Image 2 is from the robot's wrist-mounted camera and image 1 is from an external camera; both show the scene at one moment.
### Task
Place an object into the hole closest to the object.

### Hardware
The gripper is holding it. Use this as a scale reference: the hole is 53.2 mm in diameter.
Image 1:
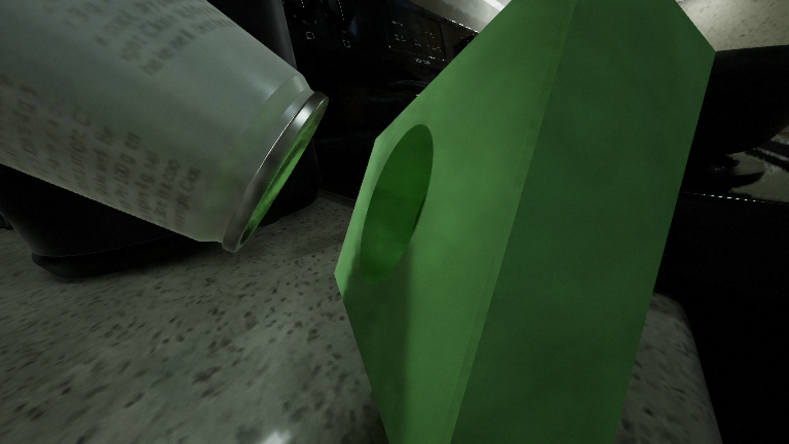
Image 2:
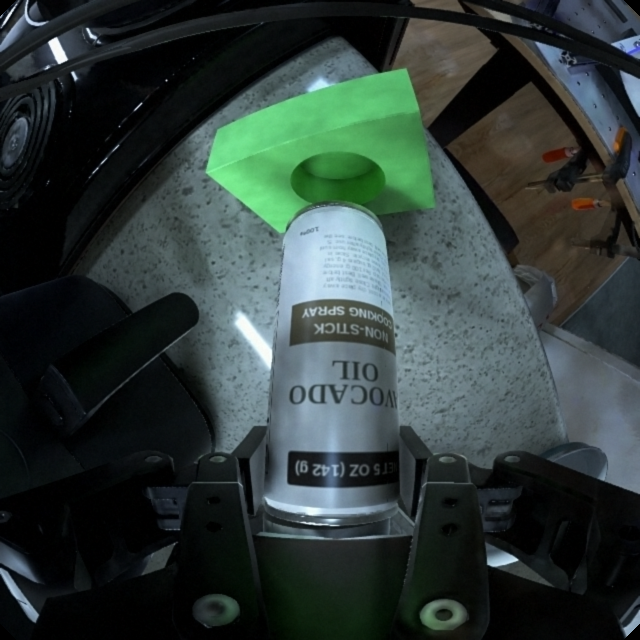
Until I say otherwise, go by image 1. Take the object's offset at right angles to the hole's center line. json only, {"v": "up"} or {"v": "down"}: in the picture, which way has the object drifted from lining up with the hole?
{"v": "down"}
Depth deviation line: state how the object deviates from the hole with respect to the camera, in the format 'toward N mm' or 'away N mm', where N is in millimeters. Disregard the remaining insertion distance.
away 2.8 mm
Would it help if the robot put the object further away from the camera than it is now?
No
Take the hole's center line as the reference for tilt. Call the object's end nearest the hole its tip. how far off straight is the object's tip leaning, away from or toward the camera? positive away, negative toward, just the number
+3°
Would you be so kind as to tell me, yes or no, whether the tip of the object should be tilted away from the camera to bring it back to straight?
No
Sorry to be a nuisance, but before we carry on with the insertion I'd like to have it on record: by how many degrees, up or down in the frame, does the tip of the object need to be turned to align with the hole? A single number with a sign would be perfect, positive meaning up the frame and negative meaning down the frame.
+13°
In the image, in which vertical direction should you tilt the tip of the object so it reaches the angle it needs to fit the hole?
Up
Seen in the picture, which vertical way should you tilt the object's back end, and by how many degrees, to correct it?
Down, 13°
